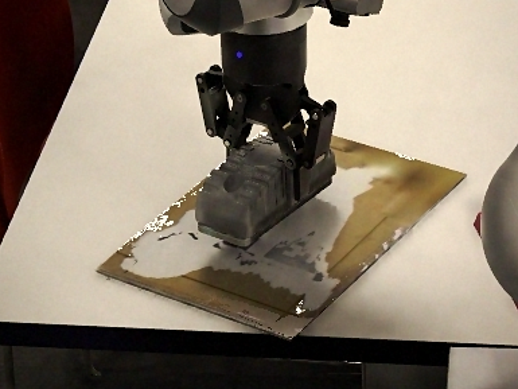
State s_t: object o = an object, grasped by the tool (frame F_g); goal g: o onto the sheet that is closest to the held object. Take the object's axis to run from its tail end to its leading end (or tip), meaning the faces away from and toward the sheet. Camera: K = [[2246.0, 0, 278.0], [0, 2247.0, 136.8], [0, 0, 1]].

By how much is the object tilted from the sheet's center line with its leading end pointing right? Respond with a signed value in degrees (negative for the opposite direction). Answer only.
-2
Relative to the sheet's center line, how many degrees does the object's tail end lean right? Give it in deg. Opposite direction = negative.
2
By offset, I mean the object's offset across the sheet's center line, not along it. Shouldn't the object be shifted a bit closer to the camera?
No
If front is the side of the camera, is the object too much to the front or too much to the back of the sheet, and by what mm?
Too much to the front, 4 mm.
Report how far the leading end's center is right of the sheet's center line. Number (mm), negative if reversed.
-16
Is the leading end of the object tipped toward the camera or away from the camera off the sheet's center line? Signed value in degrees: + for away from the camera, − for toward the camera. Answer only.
-3
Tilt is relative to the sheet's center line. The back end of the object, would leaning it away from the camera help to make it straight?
No
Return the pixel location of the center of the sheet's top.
(284, 220)
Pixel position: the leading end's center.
(266, 206)
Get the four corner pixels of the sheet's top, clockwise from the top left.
(92, 269), (277, 116), (467, 173), (292, 341)
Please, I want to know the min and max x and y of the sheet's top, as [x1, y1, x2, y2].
[92, 116, 467, 341]
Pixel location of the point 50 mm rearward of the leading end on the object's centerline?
(264, 157)
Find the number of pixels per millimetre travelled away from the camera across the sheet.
0.6
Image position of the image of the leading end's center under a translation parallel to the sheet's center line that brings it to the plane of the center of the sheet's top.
(267, 223)
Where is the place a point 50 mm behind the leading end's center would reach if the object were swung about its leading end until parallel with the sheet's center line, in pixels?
(262, 159)
